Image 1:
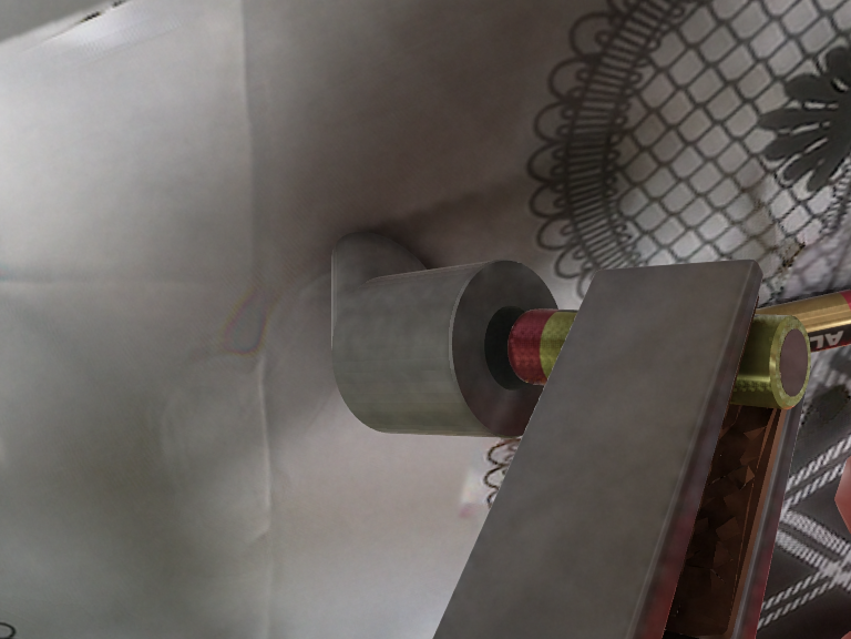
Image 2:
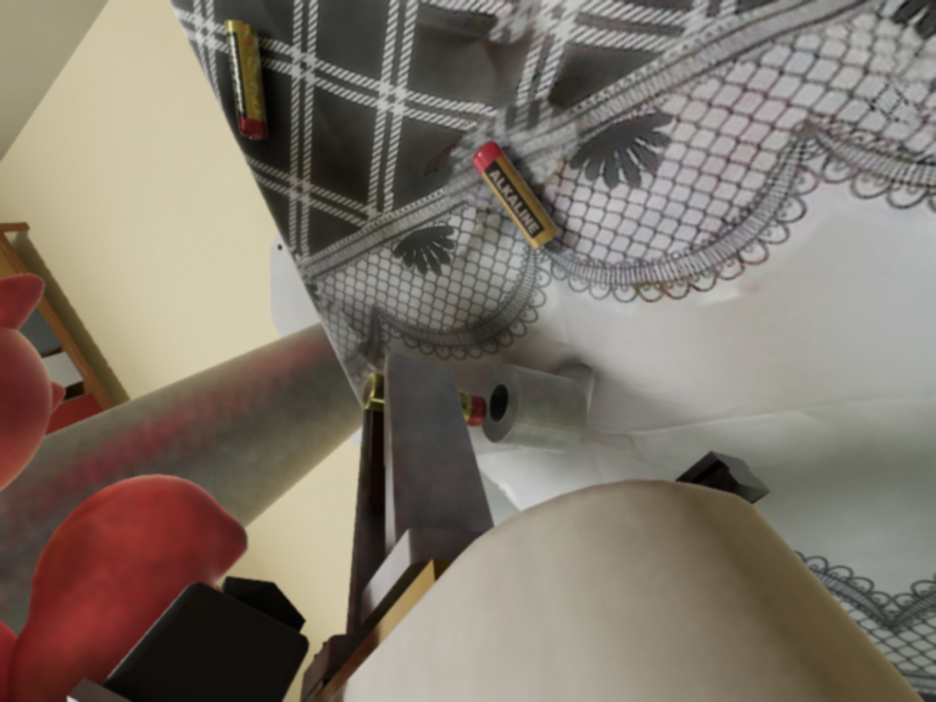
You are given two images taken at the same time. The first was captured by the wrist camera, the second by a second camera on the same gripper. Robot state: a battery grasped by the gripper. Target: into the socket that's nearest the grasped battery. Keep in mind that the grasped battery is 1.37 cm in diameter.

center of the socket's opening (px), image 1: (512, 347)
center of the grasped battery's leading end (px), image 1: (522, 345)
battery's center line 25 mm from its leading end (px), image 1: (641, 353)
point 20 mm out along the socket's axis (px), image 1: (599, 343)
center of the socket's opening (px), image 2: (498, 402)
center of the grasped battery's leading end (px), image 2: (481, 412)
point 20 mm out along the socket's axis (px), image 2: (456, 394)
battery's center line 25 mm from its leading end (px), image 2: (429, 402)
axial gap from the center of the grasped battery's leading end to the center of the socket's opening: 6.8 mm
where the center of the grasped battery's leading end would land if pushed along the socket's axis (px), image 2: (495, 414)
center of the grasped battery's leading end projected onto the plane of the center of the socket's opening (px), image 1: (494, 347)
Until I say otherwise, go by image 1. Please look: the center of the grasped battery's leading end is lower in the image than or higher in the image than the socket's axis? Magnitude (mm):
0.3 mm higher
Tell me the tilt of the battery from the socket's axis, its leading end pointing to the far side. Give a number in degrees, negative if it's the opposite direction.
-1
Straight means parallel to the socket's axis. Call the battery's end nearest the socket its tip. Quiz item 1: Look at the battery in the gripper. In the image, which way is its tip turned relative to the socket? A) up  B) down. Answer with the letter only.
A
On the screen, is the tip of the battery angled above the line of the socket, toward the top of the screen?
Yes
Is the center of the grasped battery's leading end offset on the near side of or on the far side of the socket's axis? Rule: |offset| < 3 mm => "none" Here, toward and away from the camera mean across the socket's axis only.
near side
